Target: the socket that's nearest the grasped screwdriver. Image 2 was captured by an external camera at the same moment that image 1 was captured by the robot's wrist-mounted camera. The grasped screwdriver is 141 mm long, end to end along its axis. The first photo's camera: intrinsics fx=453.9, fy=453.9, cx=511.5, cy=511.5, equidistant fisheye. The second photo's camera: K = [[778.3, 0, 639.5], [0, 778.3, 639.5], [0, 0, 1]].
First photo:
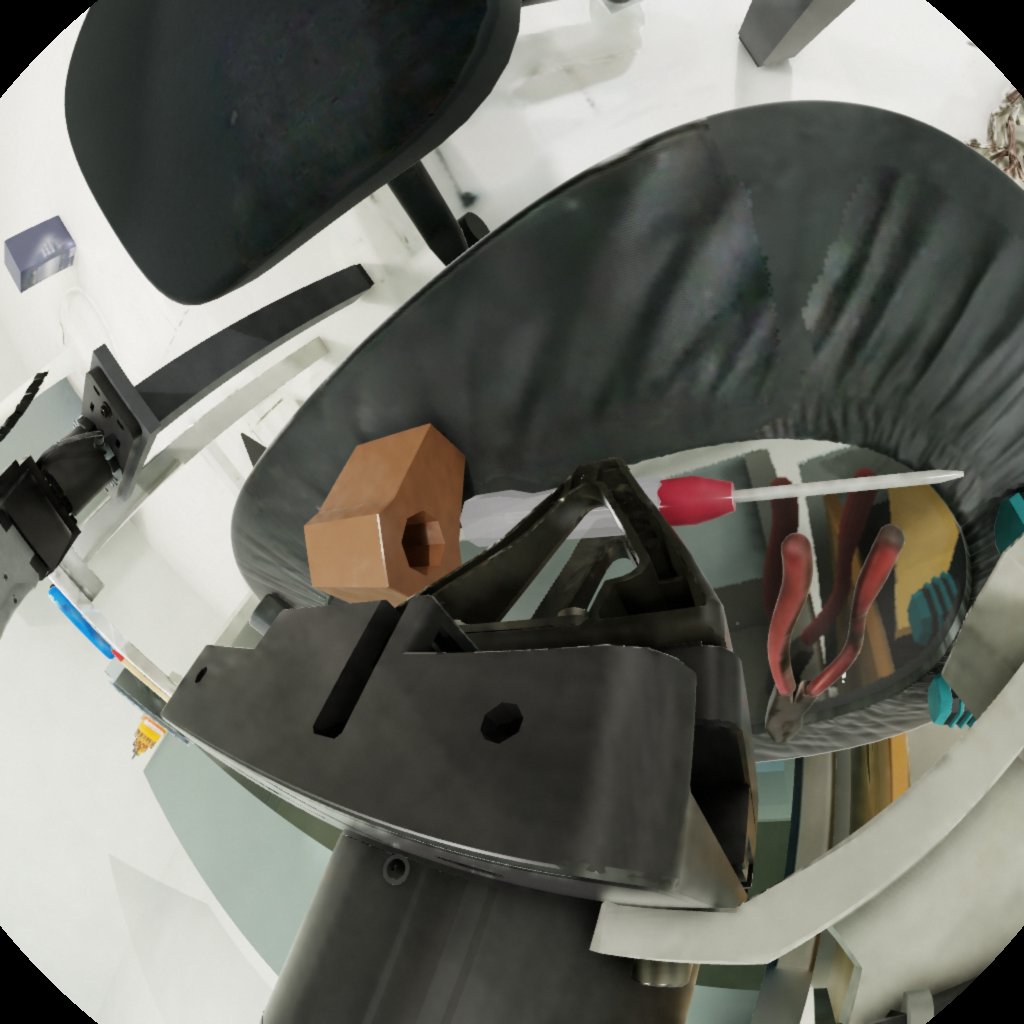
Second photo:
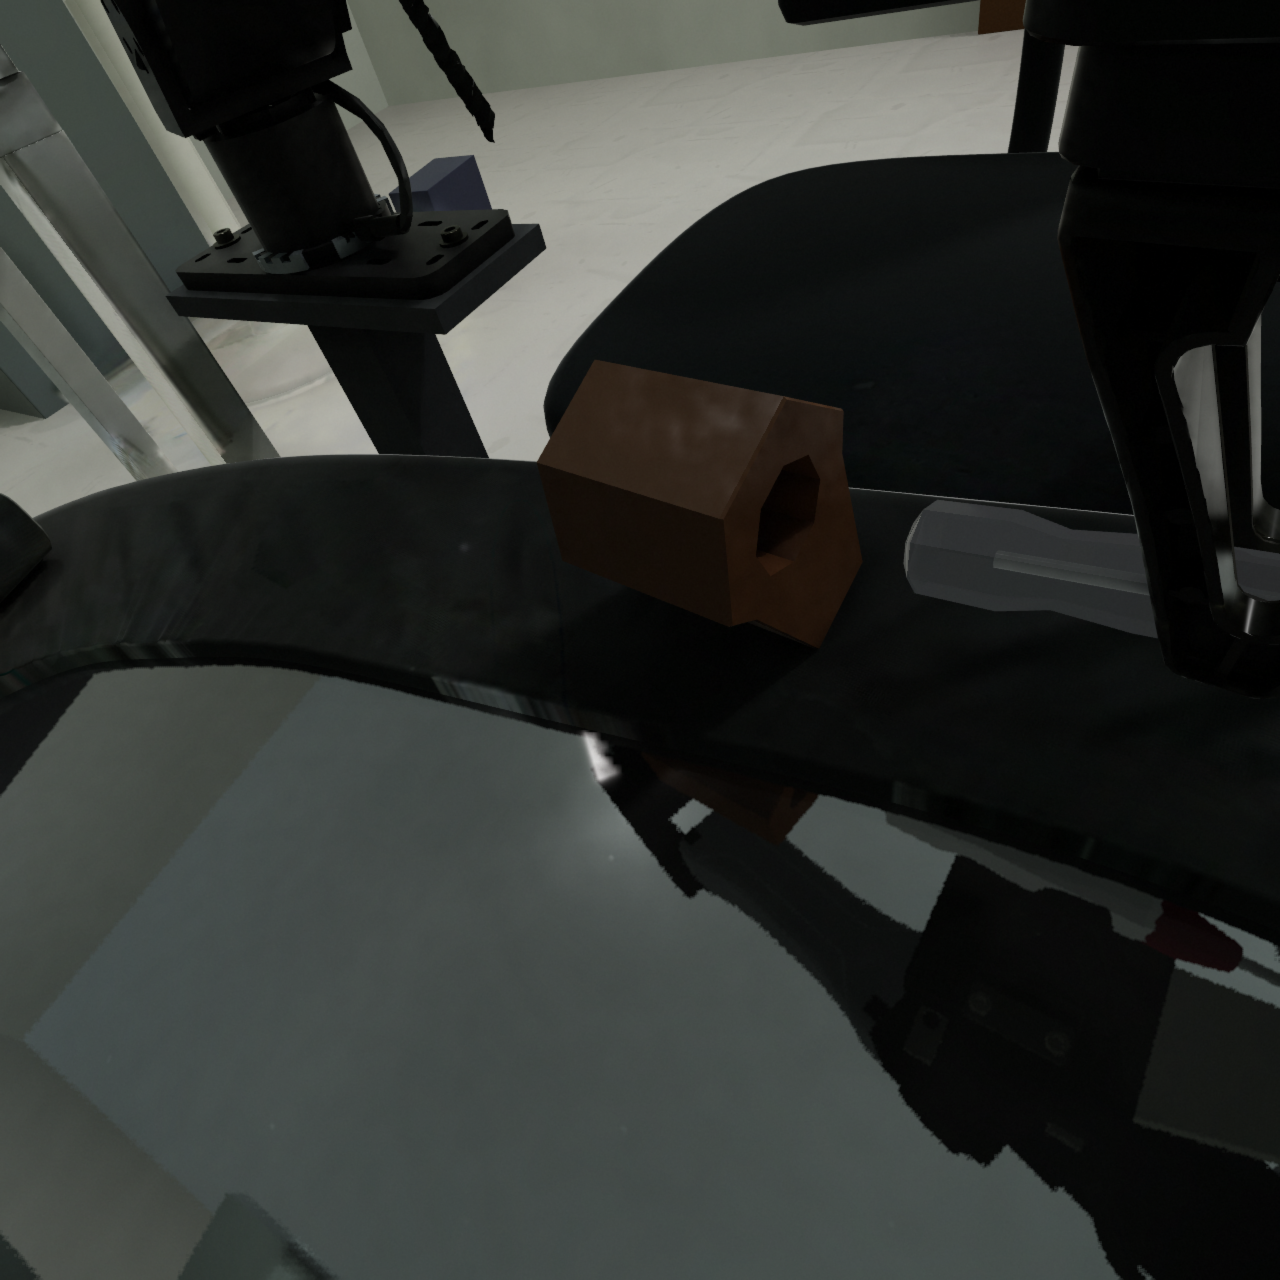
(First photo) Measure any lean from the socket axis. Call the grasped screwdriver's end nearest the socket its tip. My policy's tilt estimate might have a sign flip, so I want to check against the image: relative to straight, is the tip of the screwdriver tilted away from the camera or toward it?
The tip is tilted away from the camera.
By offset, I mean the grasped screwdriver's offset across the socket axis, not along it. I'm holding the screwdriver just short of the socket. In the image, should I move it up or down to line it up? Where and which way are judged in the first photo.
down
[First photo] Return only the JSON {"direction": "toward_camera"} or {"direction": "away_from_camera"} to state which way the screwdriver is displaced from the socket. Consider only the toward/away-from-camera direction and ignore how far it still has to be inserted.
{"direction": "toward_camera"}
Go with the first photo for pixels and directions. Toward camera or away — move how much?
1 mm away from the camera.
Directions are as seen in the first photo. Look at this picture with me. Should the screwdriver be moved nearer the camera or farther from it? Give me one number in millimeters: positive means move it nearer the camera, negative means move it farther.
-1 mm
